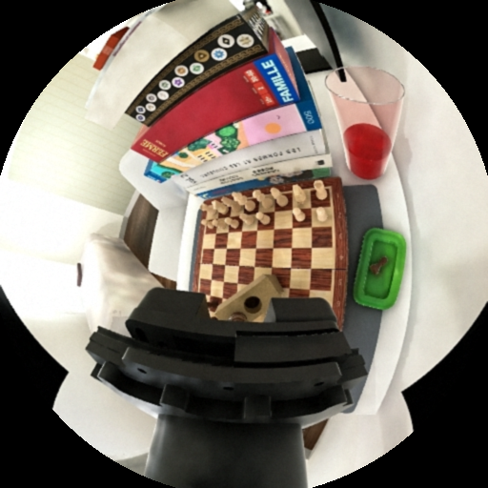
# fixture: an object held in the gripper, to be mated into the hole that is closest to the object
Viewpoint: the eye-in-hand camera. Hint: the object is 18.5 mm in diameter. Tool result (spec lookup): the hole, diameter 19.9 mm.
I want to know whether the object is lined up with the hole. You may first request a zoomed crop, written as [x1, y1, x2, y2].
[200, 280, 300, 380]
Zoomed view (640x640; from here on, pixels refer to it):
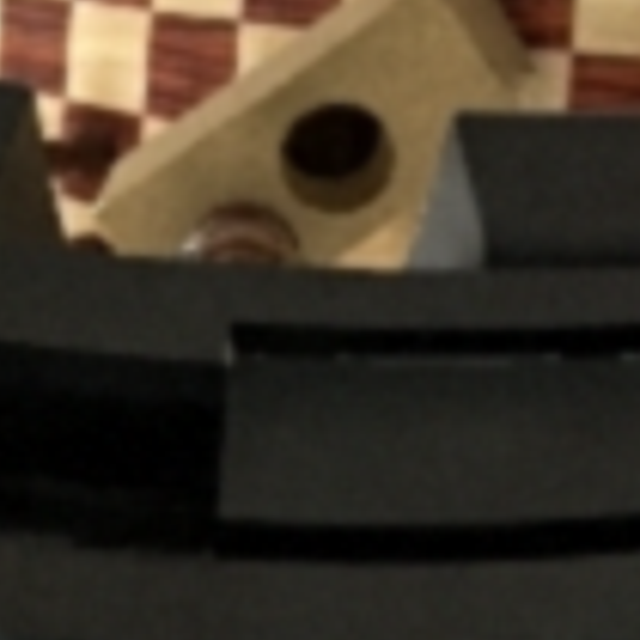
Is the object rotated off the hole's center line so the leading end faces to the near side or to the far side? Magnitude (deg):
Can't tell exactly from this view: probably between 29.0° to the near side and 23.0° to the far side. I'd look again from closer, or from another side.
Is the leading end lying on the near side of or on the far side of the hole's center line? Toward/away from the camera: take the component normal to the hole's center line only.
Far side
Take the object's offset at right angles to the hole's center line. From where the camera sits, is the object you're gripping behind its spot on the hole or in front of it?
Behind
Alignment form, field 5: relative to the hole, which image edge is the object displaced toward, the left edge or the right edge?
Left edge
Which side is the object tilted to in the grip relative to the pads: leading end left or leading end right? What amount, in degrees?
Can't tell exactly from this view: somewhere between 43.0° left and 6.0° right. I'd look again from closer, or from another side.
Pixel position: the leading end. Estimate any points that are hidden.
(242, 252)
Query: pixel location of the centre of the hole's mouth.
(337, 159)
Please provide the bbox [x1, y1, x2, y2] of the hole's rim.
[279, 103, 395, 214]
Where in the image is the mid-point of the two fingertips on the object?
(237, 274)
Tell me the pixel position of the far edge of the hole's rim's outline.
(343, 213)
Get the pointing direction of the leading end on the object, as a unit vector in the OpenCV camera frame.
[-0.01, 0.11, 0.99]
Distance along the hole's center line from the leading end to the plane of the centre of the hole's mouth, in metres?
Unclear from this far: roughly 0.0000 to 0.0160 m. A closer look would settle it.
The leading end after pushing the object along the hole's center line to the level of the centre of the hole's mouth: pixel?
(243, 229)
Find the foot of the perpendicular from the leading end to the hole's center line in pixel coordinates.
(343, 178)
